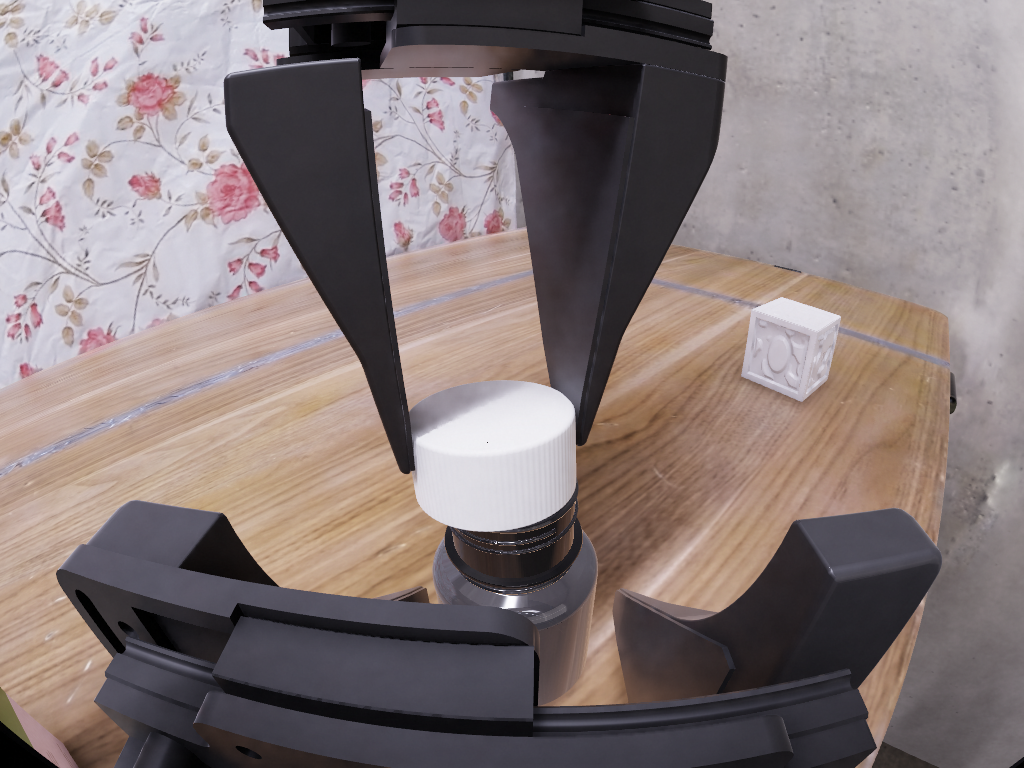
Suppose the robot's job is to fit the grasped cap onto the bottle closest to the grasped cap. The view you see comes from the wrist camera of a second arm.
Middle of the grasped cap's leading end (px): (495, 482)
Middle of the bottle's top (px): (510, 482)
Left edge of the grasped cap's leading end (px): (416, 487)
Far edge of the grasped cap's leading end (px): (494, 444)
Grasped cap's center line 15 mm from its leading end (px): (490, 424)
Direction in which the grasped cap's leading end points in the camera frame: [0.06, 0.93, 0.36]
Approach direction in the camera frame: [0.04, 0.89, 0.45]
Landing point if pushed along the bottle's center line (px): (496, 495)
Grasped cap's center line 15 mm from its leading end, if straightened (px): (491, 428)

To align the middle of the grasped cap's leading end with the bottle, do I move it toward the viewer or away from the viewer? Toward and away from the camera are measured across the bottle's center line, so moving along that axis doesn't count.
Away

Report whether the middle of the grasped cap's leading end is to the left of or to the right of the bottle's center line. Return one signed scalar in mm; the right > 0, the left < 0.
-4

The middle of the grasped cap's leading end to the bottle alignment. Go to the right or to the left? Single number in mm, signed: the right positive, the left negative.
4

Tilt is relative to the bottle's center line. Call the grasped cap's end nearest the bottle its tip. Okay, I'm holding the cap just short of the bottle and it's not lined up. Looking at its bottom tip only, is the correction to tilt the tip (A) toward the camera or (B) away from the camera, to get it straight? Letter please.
B
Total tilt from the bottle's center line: 6°
